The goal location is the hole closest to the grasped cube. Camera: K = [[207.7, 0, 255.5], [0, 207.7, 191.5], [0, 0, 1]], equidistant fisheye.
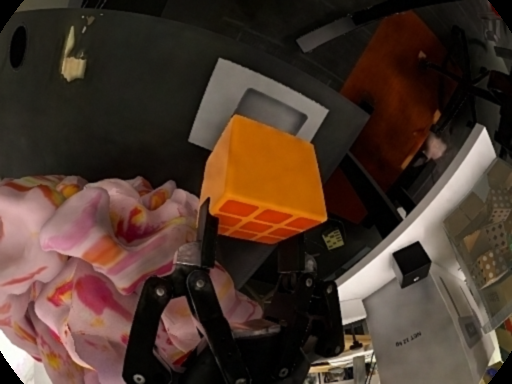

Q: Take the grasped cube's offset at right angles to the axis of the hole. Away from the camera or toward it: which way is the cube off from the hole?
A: away

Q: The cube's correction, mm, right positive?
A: 4 mm

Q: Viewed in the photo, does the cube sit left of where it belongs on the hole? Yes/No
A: Yes

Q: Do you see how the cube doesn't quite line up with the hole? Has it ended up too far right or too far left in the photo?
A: It's ended up too far left.

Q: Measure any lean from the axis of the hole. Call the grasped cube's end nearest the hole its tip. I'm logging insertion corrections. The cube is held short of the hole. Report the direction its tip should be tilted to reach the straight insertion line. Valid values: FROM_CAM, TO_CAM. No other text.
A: FROM_CAM

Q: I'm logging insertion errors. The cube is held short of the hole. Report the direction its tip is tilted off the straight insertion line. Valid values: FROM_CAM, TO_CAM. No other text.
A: TO_CAM

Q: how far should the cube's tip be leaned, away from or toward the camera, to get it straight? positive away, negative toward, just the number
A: +26°
